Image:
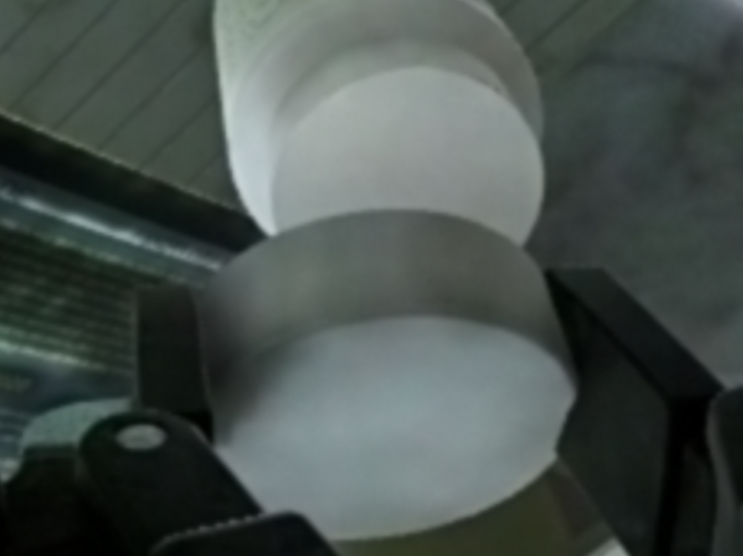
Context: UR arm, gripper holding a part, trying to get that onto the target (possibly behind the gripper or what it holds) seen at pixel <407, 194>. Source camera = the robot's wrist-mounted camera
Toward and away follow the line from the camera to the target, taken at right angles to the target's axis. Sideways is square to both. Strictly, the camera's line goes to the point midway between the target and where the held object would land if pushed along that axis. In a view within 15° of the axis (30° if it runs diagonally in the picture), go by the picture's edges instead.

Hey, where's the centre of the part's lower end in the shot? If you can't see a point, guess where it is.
[361, 336]
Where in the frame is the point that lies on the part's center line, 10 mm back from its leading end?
[374, 400]
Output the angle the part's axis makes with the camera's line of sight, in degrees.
52
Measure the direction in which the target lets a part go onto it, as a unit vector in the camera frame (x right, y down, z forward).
[0.02, -0.41, 0.91]
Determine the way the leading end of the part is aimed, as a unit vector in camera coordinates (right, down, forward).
[-0.04, -0.70, 0.71]
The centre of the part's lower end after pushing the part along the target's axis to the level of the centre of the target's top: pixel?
[328, 212]
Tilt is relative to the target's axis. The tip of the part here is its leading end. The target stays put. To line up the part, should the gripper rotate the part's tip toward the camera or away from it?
Rotate the tip 20° away from the camera.
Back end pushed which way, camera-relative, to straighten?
Toward the camera.
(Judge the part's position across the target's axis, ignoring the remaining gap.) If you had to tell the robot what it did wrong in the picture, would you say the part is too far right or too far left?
I'd say it's too far left.
